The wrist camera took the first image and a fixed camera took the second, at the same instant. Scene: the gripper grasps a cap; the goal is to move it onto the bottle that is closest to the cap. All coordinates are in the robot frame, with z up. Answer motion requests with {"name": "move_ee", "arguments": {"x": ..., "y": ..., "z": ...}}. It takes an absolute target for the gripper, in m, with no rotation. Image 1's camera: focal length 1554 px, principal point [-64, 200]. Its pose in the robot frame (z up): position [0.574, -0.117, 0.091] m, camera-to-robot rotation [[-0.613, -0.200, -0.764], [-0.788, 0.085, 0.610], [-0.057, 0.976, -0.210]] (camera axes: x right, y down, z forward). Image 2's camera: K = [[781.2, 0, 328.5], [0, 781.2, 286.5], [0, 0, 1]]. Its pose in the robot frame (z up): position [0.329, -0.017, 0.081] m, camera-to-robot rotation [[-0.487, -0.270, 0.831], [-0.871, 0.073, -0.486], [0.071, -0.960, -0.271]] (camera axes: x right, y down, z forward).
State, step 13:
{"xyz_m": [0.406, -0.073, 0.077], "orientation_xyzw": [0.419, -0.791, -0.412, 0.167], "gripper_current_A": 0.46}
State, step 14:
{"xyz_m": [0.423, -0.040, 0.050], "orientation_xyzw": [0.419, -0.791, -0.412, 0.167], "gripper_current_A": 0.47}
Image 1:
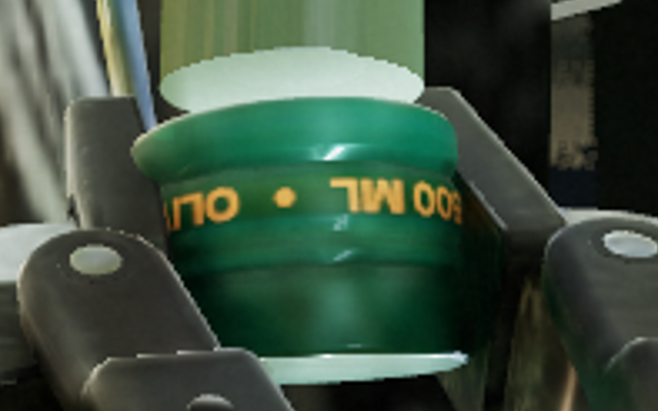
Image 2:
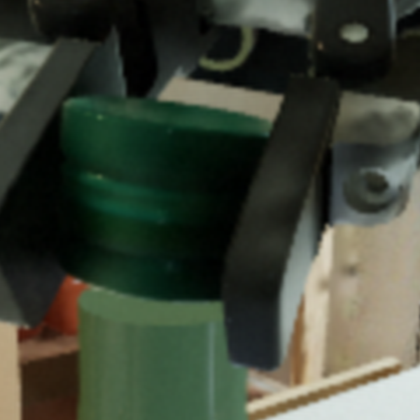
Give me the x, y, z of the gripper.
[0.423, -0.040, 0.050]
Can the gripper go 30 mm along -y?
{"name": "move_ee", "arguments": {"x": 0.423, "y": -0.070, "z": 0.050}}
